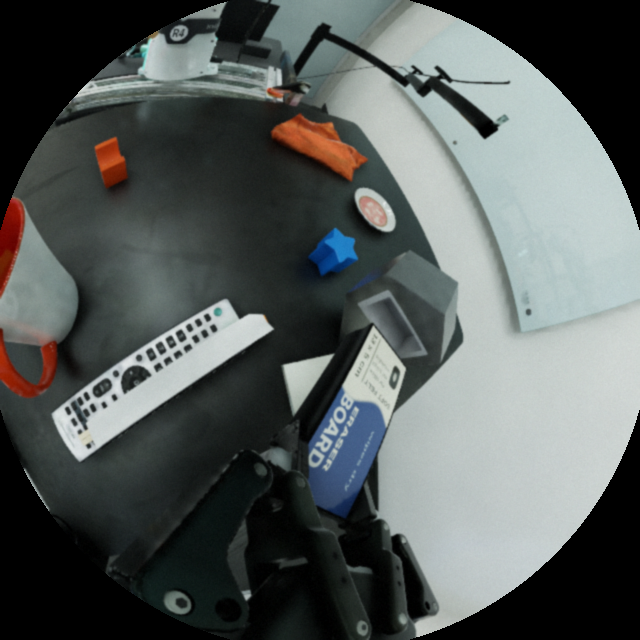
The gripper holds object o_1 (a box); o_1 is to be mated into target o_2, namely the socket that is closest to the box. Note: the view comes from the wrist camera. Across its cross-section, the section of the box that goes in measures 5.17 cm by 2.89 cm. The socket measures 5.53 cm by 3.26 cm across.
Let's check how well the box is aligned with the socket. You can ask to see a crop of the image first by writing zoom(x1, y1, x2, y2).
zoom(170, 260, 470, 560)
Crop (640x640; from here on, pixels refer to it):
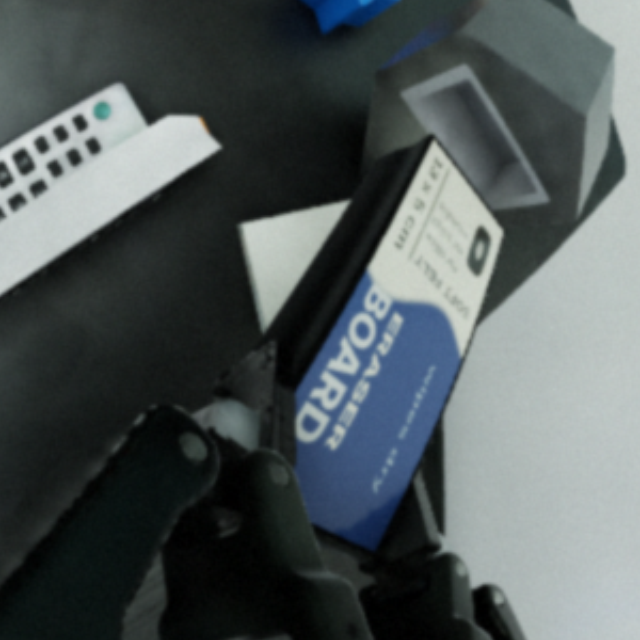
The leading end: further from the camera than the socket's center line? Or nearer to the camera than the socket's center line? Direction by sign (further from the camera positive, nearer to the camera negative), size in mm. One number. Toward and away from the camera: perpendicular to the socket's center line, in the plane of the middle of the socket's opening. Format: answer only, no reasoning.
6.4
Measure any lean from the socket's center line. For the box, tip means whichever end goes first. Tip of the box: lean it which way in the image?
Right
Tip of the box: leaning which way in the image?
Left
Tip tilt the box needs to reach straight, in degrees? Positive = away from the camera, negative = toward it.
-10°
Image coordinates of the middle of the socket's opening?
(475, 146)
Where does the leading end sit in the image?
(443, 194)
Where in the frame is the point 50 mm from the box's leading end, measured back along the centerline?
(396, 297)
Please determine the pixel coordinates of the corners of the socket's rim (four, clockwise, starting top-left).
(411, 101), (468, 78), (539, 193), (479, 202)
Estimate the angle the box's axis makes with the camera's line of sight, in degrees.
46°
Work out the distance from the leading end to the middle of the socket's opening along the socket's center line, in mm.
23.6 mm
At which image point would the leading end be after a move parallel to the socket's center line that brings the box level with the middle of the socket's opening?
(471, 156)
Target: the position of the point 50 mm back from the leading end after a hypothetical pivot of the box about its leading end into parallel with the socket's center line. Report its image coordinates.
(366, 291)
